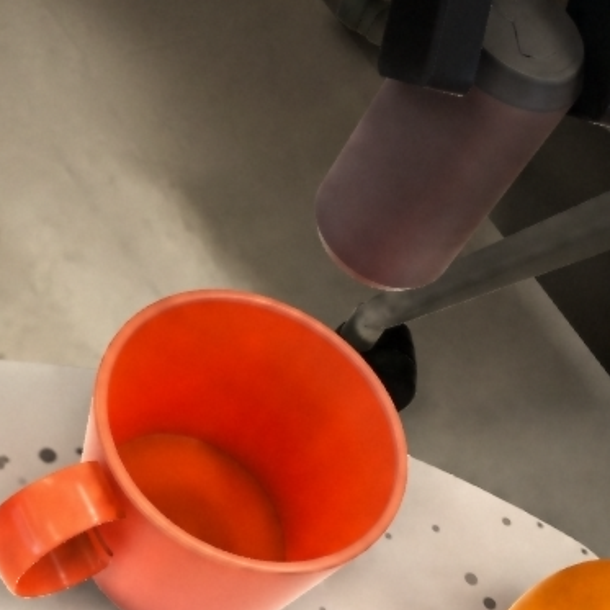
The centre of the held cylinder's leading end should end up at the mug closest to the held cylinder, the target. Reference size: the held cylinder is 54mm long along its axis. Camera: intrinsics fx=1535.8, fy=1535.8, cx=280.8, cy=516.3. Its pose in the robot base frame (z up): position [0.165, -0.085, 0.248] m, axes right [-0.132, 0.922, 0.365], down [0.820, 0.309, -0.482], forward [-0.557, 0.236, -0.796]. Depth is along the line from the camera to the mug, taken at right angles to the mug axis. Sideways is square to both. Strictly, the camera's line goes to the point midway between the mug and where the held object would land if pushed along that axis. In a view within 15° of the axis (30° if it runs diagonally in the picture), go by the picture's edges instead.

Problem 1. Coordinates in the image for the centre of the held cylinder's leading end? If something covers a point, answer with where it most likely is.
(374, 240)

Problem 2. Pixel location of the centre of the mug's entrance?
(256, 426)

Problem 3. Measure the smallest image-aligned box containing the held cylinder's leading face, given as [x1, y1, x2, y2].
[312, 187, 434, 294]

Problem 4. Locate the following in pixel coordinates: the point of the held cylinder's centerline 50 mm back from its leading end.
(509, 44)

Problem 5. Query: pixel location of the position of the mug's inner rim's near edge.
(186, 532)

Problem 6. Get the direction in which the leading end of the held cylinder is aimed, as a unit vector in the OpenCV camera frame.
[-0.38, 0.48, 0.79]

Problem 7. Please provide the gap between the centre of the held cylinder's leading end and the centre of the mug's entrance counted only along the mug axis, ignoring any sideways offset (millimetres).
12.2 mm

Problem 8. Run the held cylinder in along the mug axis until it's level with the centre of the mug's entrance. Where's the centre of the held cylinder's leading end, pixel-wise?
(347, 280)

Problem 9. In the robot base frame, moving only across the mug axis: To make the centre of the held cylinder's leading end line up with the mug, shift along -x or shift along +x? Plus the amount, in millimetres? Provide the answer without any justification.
+x, 40.5 mm

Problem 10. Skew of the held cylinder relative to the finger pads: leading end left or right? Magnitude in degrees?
Left, 1°

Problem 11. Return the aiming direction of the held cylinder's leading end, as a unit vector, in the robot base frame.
[0.00, -0.02, -1.00]

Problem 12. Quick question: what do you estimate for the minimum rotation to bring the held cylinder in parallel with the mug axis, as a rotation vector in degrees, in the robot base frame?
[1, 0, 0]

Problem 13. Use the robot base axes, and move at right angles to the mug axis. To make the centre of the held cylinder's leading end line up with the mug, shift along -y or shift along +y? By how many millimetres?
-y, 12.7 mm

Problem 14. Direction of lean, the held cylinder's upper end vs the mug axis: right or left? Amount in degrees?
Right, 1°

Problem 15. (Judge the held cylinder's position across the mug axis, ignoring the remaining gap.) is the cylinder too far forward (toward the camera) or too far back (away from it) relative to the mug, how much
too far back, 42.5 mm

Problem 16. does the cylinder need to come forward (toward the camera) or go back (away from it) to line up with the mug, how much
forward, 42.5 mm
